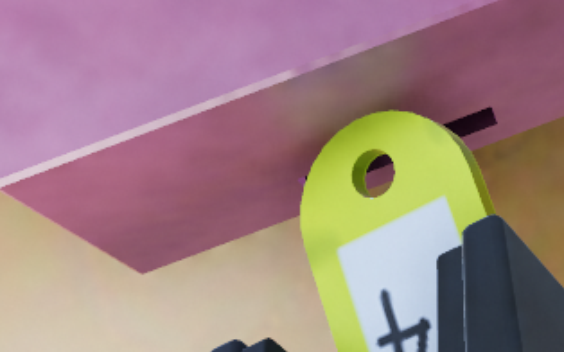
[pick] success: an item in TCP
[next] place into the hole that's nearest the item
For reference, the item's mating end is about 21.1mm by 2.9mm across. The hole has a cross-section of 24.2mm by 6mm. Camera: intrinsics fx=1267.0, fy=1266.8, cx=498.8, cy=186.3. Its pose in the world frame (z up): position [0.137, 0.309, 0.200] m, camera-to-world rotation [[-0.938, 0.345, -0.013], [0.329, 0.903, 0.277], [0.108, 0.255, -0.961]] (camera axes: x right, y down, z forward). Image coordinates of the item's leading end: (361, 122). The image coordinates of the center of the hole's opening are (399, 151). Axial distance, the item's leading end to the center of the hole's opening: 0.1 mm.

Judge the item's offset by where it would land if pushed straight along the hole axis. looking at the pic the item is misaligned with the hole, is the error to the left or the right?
to the left
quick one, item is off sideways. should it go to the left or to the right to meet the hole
to the right
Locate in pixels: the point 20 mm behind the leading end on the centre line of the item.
(419, 291)
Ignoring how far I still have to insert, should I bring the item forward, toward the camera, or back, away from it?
I should bring it back.
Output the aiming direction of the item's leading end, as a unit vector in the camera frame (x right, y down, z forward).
[-0.33, -0.90, 0.29]
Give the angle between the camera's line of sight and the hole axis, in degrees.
68.6°
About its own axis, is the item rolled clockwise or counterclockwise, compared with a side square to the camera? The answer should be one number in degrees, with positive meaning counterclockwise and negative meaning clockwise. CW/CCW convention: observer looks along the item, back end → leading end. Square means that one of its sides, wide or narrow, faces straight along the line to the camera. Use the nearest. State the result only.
+24.7
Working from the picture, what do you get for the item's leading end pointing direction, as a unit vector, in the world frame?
[0.00, -0.84, -0.54]
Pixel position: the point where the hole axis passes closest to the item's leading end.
(399, 151)
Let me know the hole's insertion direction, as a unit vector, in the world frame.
[0.00, -0.82, -0.57]
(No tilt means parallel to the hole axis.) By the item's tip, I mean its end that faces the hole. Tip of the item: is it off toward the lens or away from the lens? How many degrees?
Toward the lens, 1.5°
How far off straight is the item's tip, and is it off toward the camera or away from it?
1.5°, toward the camera
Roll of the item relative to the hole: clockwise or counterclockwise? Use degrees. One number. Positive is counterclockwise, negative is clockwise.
+19.2
